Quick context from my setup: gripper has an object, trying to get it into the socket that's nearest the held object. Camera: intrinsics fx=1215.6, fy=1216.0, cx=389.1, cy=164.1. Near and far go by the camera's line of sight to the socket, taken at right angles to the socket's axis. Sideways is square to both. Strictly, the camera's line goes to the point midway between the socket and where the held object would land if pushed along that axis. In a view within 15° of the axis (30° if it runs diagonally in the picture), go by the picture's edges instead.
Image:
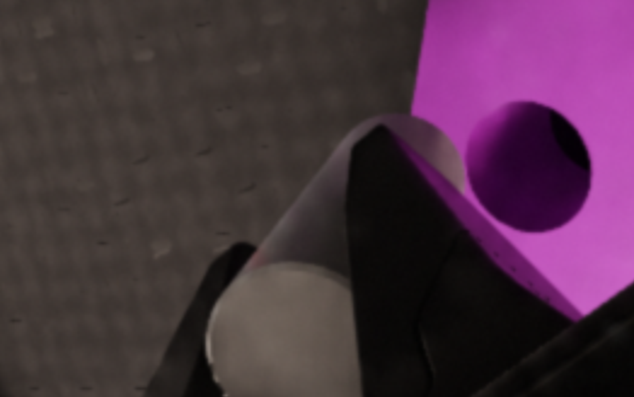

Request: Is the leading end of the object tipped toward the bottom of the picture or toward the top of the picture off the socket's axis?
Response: up
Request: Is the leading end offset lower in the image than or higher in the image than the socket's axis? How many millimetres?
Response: higher, 6.8 mm
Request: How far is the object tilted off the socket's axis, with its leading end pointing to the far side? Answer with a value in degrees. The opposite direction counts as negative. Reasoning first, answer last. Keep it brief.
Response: Leading end at [399, 177]
30 mm back along its center line: [347, 269]
If it were straight, that would be at [252, 254]
The difference has a component of 63.2 px to the near side
At about 7.96 px/mm, that's 63.2 / 7.96 = 7.9 mm
Its tail end leans asin(7.9 / 30) = 15° that way, so its leading end points to the far side
Answer: 15
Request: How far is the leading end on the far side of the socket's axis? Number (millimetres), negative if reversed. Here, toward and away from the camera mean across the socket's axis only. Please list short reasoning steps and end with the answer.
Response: Leading end at [399, 177], socket at [526, 167]
Gap along the axis ≈ 17.6 mm
Pushed straight in, it lands at [463, 143]
Its miss has a component of 42.6 px to the far side
Scale that way ≈ 6.75 px/mm
Offset = 42.6 / 6.75 = 6.3 mm
Answer: 6.3
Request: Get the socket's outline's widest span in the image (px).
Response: 137 px
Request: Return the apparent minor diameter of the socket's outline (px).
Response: 121 px
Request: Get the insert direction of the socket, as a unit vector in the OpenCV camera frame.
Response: [0.49, -0.25, 0.84]
